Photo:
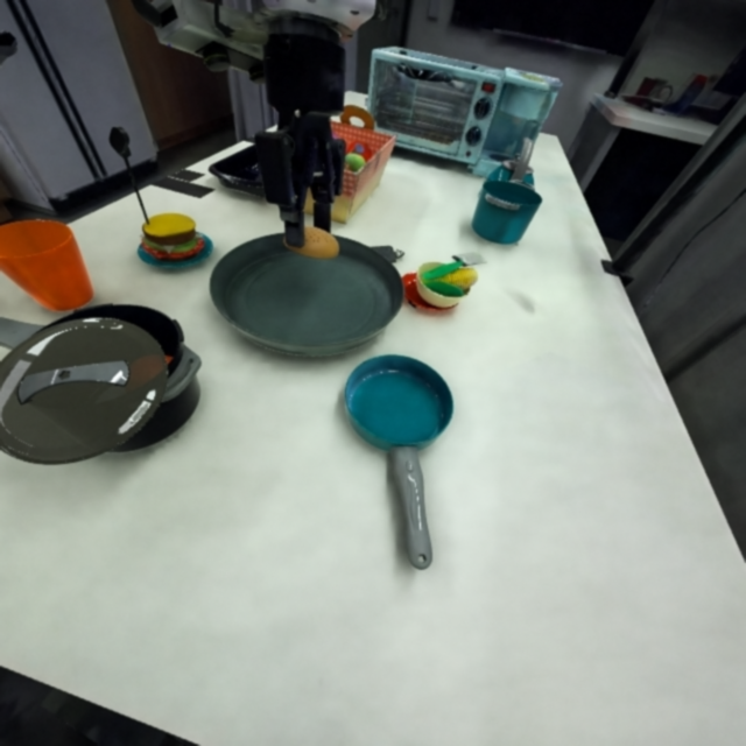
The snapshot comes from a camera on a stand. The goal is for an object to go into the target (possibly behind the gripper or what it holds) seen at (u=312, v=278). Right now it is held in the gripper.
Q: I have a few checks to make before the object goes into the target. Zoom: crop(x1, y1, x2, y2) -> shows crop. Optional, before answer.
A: crop(180, 150, 510, 480)
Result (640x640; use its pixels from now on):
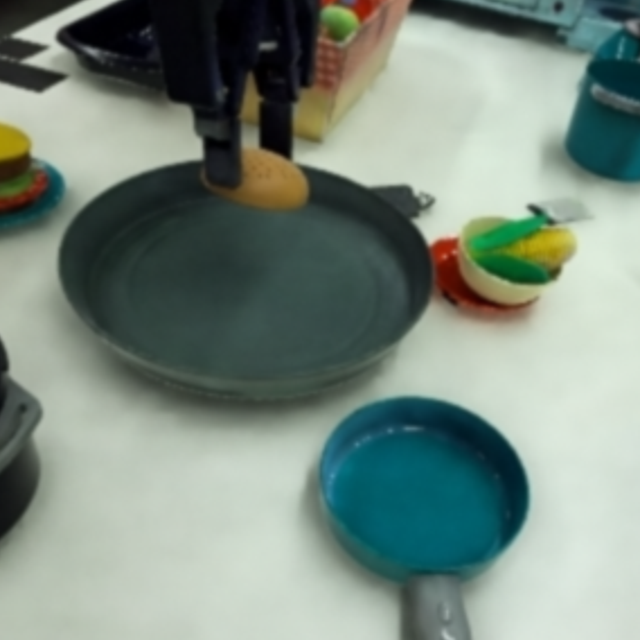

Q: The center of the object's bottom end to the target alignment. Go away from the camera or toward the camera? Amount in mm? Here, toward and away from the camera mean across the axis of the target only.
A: Can't tell exactly from this view: somewhere between 11 mm toward and 1 mm away. A closer look or another angle would help.

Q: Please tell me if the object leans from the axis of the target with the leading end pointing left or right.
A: left

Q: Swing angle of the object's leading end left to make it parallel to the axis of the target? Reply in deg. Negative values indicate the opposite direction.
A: -10

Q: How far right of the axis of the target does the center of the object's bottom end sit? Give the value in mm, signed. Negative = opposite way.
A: 0

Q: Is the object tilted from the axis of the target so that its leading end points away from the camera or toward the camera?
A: toward

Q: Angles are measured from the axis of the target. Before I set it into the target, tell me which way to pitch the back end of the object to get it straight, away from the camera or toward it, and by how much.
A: Toward the camera by 11°

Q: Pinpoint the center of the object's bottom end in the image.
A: [254, 189]

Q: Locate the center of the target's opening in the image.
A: [256, 247]

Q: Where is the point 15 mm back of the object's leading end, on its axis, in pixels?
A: [258, 165]

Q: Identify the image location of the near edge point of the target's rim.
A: [259, 375]

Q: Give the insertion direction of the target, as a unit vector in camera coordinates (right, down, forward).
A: [-0.12, 0.64, 0.76]

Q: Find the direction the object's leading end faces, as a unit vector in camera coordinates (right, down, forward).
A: [-0.27, 0.77, 0.58]

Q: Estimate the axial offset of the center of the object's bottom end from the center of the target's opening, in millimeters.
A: 42

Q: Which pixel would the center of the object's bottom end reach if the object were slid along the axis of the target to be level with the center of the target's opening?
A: [256, 246]

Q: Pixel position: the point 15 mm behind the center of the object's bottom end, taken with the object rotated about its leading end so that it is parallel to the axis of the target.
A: [254, 166]
